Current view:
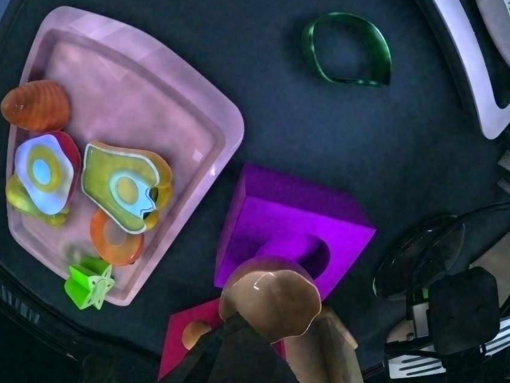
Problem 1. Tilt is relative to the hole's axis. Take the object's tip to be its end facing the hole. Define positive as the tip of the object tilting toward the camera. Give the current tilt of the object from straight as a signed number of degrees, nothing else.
-14
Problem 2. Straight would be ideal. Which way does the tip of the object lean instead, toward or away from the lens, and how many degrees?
Away from the lens, 14°
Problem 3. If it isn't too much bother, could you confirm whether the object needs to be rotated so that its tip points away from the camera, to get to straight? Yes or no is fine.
No
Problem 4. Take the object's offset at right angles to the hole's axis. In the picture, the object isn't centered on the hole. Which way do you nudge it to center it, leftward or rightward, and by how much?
Rightward, 14.4 mm
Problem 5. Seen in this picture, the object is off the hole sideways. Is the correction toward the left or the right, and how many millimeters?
Toward the right, 14.4 mm
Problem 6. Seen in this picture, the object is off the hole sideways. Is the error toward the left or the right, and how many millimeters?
Toward the left, 14.4 mm
